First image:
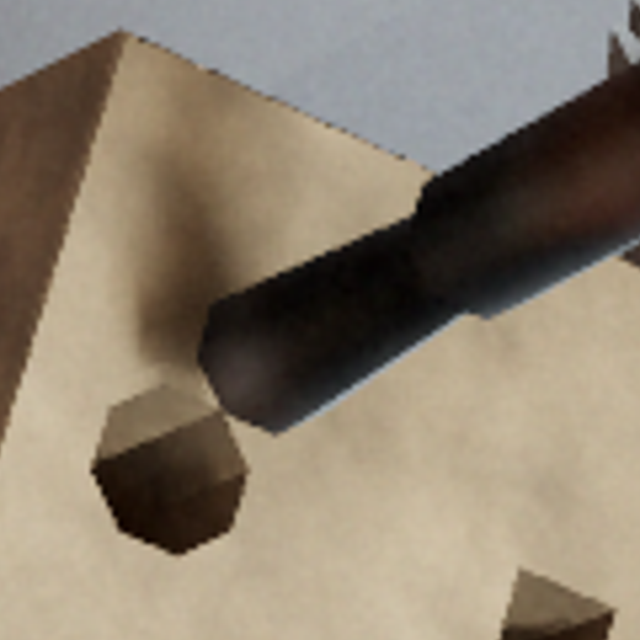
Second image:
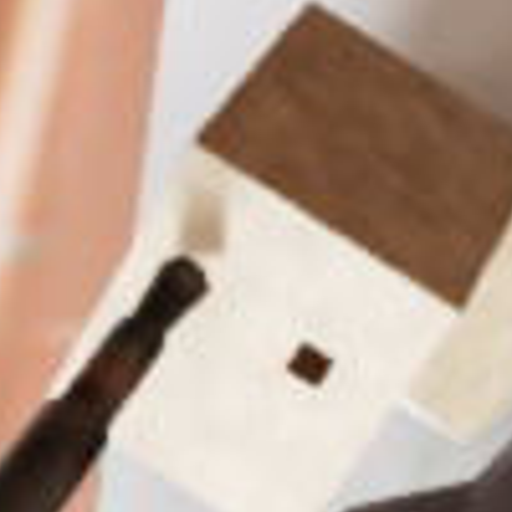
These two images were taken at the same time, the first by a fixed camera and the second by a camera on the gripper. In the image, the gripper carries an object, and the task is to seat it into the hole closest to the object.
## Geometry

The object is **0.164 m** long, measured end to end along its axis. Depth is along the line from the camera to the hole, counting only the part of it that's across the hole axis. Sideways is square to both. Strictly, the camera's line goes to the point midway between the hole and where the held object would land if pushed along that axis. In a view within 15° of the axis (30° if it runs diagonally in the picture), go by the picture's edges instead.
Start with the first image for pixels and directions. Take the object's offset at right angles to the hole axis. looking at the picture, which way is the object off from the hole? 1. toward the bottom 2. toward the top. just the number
2

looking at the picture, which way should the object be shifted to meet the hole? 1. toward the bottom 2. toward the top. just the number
1

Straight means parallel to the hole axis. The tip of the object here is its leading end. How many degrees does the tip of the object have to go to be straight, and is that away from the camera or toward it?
4°, away from the camera

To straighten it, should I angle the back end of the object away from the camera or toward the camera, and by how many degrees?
Toward the camera, 4 degrees

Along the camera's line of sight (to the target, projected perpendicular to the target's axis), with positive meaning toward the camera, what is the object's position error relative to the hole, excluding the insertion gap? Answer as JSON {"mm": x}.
{"mm": -2.8}

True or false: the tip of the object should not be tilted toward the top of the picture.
False

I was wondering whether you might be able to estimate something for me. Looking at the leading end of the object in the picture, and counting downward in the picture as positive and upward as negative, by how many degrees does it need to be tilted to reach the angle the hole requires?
-3°
